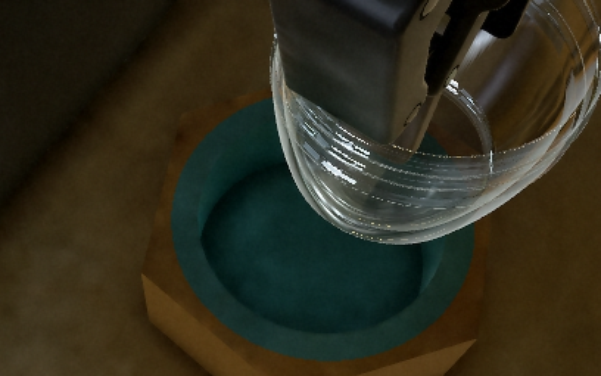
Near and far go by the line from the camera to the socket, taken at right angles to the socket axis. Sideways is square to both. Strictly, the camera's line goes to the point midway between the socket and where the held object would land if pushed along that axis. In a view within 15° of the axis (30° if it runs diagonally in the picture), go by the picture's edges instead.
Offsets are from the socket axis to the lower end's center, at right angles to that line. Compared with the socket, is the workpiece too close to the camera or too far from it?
Too far
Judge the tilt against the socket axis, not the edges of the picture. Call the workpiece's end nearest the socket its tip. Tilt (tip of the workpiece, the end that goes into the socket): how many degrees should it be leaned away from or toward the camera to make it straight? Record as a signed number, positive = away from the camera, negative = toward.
2°
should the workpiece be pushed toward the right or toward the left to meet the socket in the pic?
toward the left
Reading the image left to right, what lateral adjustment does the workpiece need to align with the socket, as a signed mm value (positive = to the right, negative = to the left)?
-14.4 mm
